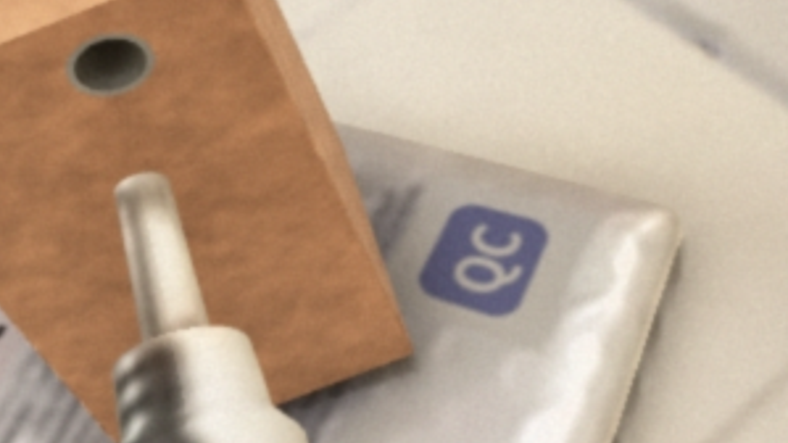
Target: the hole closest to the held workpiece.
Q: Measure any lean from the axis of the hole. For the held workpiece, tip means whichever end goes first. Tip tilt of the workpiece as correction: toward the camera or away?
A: As correction, the tip should be tilted 11° away from the camera.

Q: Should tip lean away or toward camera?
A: away

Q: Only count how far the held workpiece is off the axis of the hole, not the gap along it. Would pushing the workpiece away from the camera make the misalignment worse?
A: Yes
